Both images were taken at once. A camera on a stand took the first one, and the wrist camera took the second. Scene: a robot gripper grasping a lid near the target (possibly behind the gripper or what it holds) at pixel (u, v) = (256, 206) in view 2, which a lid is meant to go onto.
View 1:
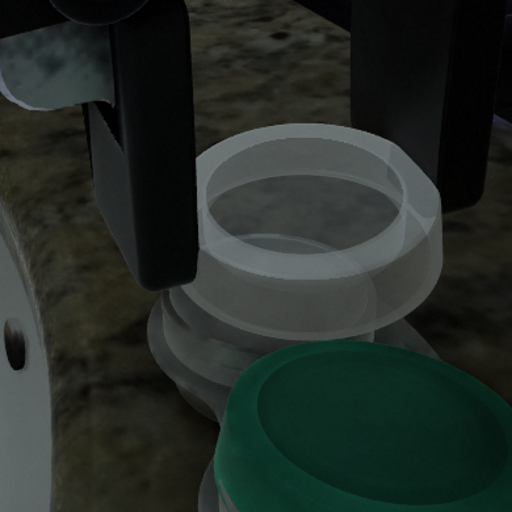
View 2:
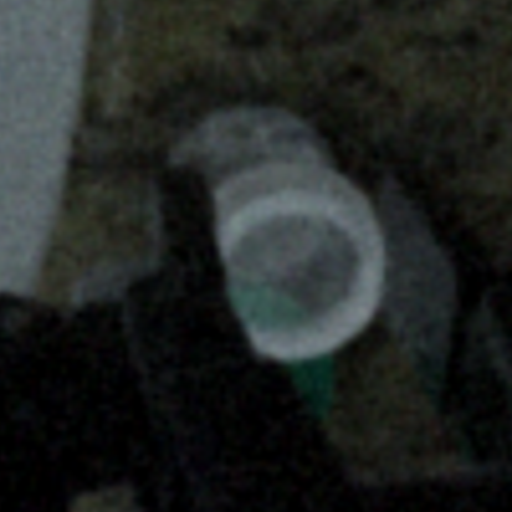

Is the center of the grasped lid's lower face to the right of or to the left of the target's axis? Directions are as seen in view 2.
Right
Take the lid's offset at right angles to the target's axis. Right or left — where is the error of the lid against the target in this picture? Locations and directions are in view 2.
Right
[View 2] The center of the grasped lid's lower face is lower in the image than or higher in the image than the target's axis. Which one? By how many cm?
Lower, 0.48 cm
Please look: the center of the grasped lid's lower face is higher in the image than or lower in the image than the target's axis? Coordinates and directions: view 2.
Lower
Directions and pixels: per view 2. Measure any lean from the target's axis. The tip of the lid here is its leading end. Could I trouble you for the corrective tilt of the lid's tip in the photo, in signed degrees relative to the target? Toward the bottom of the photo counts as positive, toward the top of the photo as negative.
+6.5°
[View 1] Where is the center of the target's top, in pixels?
[266, 288]
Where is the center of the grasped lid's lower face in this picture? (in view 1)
[301, 248]
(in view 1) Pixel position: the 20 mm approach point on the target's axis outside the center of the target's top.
[266, 154]
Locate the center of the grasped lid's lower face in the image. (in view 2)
[282, 252]
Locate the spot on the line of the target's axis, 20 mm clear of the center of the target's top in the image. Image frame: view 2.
[285, 250]
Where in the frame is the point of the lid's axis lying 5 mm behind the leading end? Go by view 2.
[288, 267]
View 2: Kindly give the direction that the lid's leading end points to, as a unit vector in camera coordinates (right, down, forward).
[-0.06, -0.35, 0.94]
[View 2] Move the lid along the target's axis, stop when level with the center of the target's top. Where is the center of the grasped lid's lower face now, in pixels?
[270, 233]
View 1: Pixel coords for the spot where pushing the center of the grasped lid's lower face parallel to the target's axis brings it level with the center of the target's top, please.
[299, 305]
